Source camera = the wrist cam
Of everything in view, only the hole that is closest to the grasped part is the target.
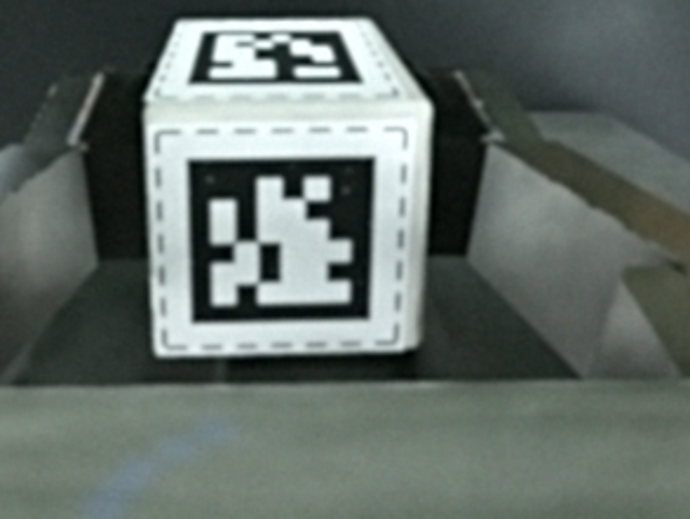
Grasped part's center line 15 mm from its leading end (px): (280, 161)
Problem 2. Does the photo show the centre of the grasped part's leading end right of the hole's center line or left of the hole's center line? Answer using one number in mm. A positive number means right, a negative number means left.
-7.2
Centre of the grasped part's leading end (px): (279, 263)
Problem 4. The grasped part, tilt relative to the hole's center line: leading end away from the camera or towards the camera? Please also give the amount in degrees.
5° away
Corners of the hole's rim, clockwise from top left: (224, 267), (416, 265), (495, 445), (208, 449)
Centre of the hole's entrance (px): (333, 339)
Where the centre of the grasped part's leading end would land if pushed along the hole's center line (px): (280, 338)
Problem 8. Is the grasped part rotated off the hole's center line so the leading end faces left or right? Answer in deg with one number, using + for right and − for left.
-1
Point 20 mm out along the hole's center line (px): (333, 198)
